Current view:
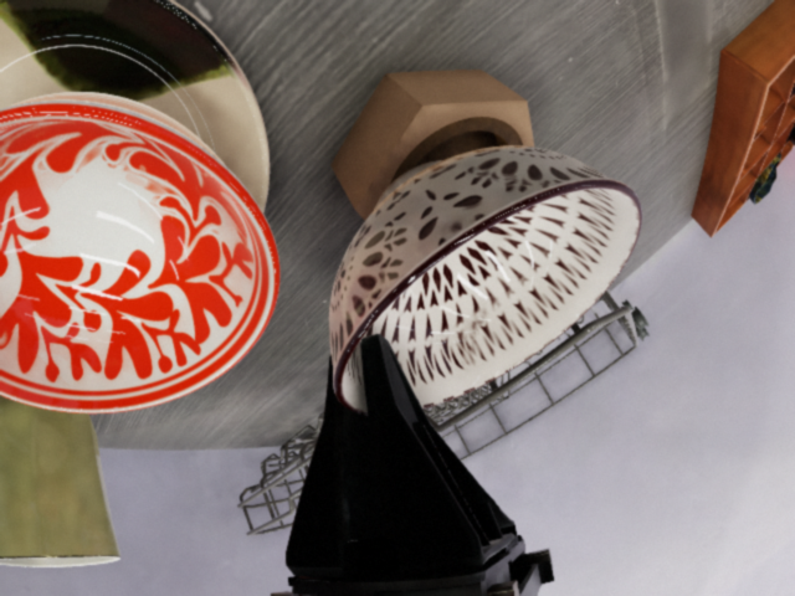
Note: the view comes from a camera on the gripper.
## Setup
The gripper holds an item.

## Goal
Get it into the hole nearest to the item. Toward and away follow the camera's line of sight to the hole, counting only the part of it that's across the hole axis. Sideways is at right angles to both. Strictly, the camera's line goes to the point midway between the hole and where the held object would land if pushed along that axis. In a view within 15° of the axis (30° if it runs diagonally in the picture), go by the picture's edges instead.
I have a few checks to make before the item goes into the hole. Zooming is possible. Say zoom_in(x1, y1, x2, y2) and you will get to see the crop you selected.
zoom_in(300, 80, 600, 380)
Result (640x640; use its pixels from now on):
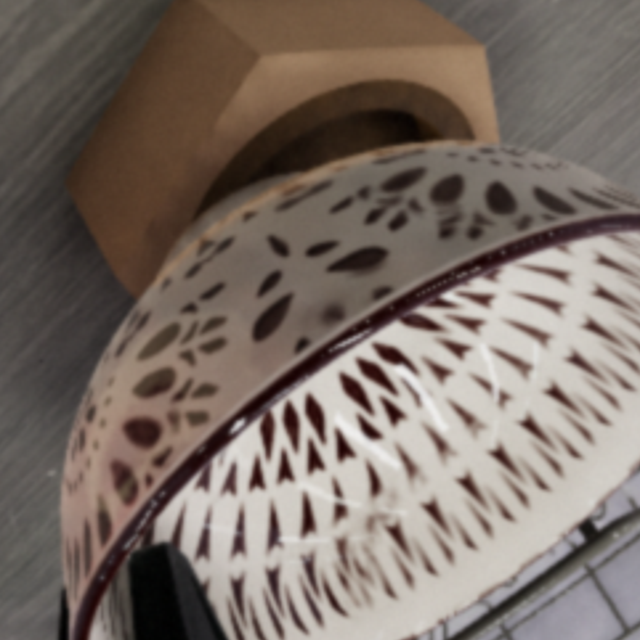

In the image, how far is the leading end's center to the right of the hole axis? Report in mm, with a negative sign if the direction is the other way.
-17
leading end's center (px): (266, 275)
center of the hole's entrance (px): (340, 230)
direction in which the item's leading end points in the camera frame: [-0.40, -0.76, 0.52]
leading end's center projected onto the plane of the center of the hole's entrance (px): (262, 269)
